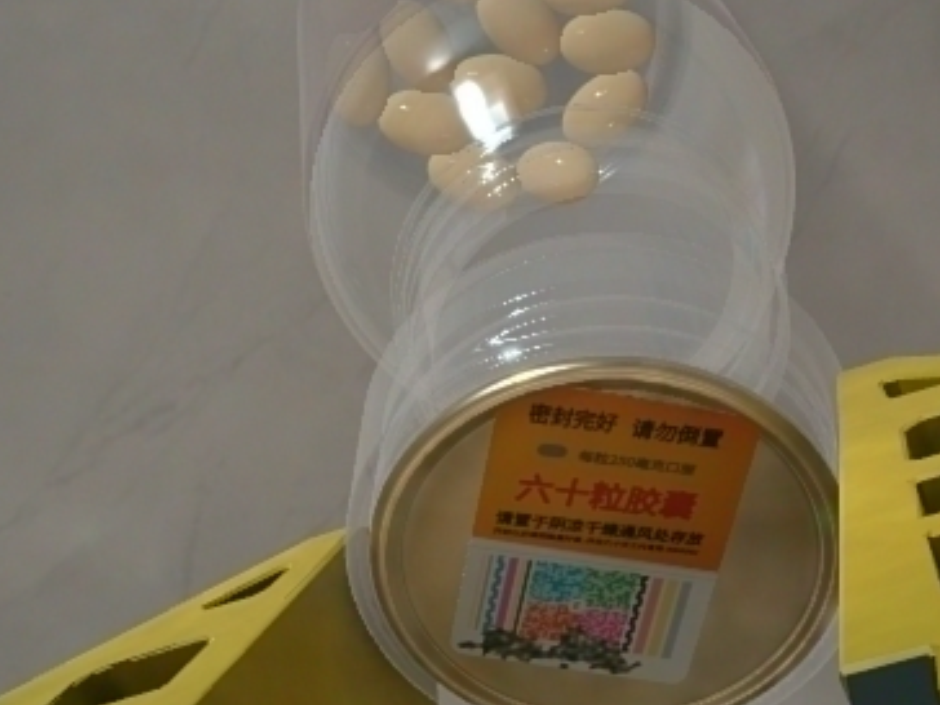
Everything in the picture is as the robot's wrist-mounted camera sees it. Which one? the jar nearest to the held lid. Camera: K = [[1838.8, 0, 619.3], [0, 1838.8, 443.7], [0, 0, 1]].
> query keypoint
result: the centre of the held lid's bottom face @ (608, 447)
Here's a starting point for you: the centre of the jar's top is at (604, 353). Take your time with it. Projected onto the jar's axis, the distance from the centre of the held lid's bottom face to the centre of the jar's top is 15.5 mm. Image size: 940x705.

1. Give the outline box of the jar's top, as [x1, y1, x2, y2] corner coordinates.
[412, 174, 791, 515]
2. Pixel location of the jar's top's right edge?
(788, 294)
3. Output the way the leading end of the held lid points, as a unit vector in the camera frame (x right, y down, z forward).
[-0.02, -0.57, 0.82]
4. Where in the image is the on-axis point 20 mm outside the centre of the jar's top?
(643, 472)
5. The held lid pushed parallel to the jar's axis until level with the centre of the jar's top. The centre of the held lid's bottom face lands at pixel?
(580, 356)
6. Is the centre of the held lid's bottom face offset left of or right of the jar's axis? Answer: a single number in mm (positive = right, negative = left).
-2
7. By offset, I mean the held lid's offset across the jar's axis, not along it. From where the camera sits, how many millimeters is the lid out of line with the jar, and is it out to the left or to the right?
2 mm, to the left
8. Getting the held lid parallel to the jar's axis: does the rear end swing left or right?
right
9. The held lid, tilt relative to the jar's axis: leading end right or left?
right
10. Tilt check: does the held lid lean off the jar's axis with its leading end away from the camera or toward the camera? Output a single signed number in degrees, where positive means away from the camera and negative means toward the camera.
-2
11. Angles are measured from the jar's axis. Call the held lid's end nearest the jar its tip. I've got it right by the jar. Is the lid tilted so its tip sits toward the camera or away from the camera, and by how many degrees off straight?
Tip toward the camera, 2°
